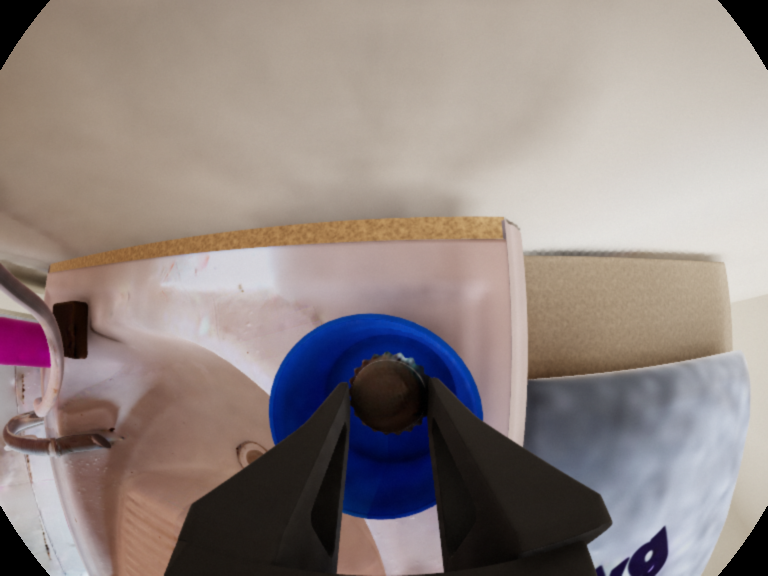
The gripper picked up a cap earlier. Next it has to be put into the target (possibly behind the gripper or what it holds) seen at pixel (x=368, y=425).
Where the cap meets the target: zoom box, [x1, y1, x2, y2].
[200, 80, 650, 530]
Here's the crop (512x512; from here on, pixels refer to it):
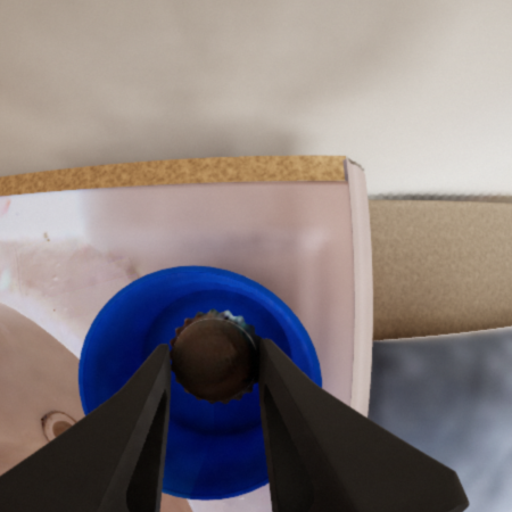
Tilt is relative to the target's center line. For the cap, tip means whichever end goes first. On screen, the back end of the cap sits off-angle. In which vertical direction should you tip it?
Up
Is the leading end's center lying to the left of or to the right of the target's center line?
Right
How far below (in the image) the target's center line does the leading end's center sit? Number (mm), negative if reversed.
-15.2
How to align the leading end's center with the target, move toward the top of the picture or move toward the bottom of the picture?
Down
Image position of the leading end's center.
(216, 358)
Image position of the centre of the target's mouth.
(191, 393)
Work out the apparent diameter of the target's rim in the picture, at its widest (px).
235
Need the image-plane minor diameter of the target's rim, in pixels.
219
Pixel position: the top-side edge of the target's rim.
(191, 271)
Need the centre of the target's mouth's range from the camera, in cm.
13.2 cm
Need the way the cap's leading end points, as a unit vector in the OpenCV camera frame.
[0.19, 0.11, 0.98]
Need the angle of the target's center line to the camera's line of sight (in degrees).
20
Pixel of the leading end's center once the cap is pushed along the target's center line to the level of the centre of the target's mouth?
(219, 354)
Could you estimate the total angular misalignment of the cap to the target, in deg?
4
